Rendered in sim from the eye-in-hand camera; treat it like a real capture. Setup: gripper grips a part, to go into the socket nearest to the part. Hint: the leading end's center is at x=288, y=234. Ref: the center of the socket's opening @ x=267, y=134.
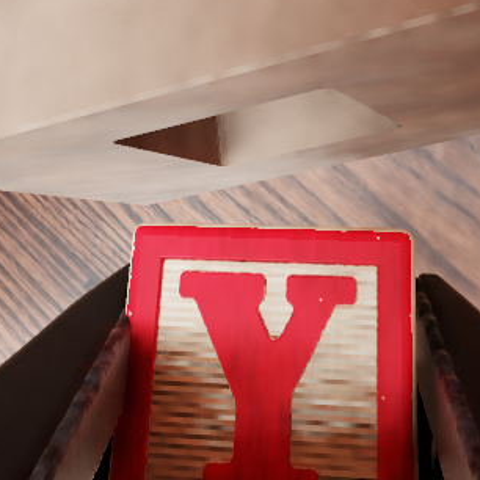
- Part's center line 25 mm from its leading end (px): x=279, y=466
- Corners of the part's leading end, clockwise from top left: x=130, y=220, x=414, y=227, x=409, y=245, x=198, y=239
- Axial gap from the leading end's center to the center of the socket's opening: 0.0145 m
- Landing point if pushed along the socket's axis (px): x=273, y=119

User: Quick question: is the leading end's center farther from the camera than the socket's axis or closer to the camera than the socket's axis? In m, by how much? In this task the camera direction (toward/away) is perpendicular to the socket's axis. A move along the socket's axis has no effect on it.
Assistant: Closer, 0.0083 m

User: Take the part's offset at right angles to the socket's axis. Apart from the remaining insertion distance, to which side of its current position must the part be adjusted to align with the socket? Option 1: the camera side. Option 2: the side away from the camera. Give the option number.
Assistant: 2

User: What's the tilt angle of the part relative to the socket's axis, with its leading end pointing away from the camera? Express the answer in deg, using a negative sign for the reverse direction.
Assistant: -1

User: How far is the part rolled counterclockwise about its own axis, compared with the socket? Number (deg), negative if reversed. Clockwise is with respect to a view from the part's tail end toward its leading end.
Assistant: -17

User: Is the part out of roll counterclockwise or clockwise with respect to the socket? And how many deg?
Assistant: Clockwise, 17 degrees

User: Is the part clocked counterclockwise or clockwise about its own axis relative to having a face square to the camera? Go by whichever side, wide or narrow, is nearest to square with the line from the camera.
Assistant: Counterclockwise

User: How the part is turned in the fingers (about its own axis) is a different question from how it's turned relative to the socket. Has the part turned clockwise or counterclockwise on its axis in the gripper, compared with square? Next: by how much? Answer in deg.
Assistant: Counterclockwise, 6 degrees

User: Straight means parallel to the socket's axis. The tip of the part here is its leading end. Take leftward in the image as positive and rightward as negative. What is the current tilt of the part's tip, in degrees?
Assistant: -10°

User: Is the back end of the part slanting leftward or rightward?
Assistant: It slants leftward.
